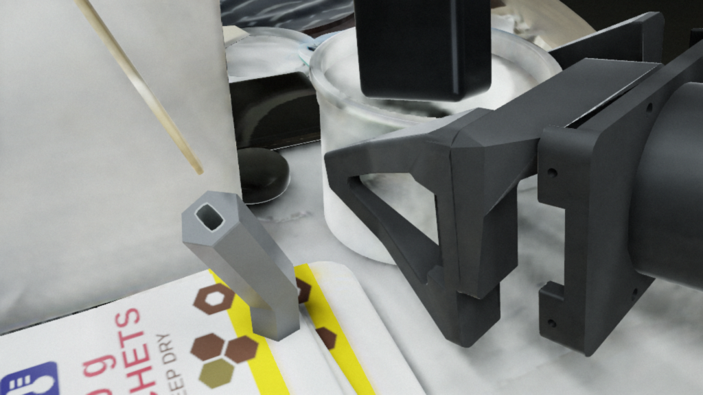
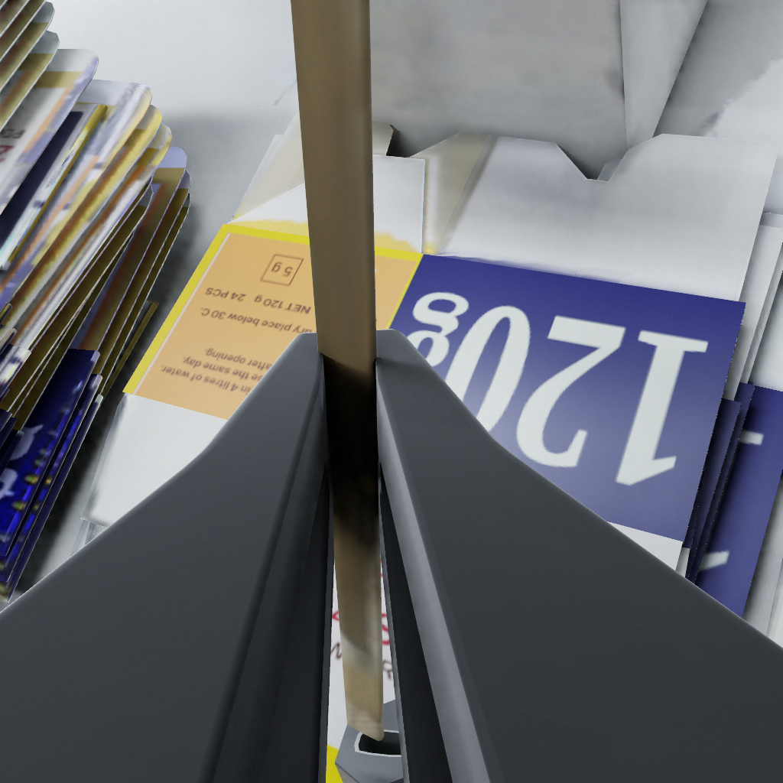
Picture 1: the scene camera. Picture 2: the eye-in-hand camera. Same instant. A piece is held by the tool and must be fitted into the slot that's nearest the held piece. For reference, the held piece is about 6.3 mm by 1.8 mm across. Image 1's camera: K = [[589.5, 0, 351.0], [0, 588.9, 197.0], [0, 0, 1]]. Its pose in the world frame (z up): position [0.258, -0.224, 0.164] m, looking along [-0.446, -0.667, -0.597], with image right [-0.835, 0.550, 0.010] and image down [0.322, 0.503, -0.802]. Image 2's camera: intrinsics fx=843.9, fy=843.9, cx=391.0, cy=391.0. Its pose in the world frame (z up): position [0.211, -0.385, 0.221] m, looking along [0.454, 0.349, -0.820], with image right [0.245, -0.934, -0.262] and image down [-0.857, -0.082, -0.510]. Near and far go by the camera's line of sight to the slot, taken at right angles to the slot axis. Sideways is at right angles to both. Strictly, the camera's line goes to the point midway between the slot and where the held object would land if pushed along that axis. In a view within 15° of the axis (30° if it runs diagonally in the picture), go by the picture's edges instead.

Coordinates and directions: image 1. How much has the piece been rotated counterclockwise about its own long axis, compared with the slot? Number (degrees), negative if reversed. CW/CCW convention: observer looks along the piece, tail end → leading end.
-15

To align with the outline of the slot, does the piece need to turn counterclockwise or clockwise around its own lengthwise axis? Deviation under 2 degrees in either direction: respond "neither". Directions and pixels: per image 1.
Counterclockwise

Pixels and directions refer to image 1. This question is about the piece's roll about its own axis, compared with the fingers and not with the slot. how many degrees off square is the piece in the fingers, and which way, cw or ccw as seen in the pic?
32° cw

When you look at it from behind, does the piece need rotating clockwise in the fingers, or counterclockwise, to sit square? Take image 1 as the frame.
counterclockwise

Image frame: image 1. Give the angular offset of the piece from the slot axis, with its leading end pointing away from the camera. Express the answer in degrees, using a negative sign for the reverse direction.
-14

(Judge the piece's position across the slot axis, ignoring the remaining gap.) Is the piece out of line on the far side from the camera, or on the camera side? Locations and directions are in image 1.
On the far side from the camera, 2 mm.

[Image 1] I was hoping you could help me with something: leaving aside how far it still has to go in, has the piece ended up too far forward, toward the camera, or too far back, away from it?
back

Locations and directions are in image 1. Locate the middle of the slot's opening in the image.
(209, 217)

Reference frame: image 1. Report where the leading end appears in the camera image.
(199, 168)

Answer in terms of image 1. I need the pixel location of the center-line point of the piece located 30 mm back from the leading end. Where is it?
(122, 58)

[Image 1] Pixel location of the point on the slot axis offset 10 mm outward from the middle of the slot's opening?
(189, 194)

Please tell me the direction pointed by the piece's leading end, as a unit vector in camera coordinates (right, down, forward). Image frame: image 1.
[0.37, 0.71, 0.60]

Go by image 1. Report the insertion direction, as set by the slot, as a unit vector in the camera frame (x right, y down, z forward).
[0.29, 0.55, 0.78]

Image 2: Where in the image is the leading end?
(365, 728)

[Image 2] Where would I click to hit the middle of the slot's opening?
(383, 742)

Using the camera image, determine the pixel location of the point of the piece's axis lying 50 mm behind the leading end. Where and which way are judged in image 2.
(355, 519)

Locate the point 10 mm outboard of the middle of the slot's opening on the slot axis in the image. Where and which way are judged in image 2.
(370, 705)

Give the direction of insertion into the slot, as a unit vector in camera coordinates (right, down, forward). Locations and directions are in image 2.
[0.22, 0.82, 0.52]

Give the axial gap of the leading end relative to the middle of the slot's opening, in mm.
13 mm

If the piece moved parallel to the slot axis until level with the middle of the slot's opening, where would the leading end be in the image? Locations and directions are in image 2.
(383, 775)

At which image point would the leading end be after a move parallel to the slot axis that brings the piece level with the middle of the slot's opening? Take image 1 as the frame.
(224, 197)
